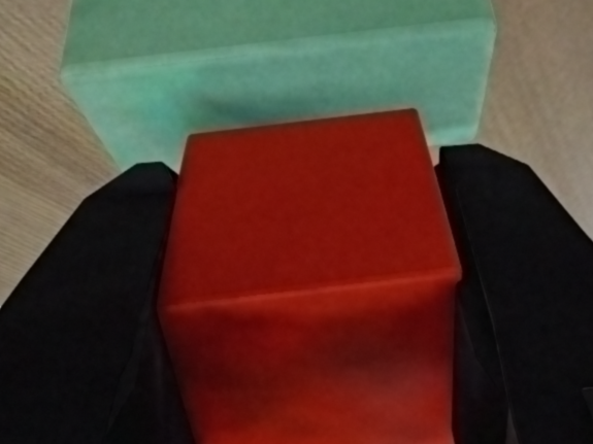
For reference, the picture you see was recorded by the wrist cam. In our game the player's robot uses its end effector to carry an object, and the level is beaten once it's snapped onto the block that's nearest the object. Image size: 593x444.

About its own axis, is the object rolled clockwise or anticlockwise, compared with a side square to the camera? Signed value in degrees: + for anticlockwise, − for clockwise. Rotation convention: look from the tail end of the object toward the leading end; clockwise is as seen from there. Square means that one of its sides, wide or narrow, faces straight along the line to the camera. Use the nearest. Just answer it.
4.7
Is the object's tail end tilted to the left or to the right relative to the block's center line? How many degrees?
1.2° left
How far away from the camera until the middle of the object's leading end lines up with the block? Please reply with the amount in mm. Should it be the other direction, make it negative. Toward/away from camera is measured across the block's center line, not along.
-0.7
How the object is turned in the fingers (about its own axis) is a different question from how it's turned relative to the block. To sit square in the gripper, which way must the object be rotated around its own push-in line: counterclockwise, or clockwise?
It must be rotated clockwise, by 2.0 degrees.
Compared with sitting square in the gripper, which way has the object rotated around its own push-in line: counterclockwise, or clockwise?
It has rotated counterclockwise, by 2.0 degrees.
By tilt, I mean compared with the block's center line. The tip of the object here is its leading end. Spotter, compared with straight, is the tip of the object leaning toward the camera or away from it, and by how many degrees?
Away from the camera, 23.6°
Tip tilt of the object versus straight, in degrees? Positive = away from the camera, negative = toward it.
+23.6°
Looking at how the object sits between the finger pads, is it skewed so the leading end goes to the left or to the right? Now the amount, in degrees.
0.4° left
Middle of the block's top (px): [290, 114]
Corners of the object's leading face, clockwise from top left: [185, 131], [416, 105], [424, 269], [226, 292]
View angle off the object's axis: 39.8°
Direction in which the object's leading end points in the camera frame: [-0.07, -0.53, 0.85]
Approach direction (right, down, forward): [-0.08, -0.82, 0.56]
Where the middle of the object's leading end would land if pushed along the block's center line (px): [309, 115]
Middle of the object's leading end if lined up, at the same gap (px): [294, 205]
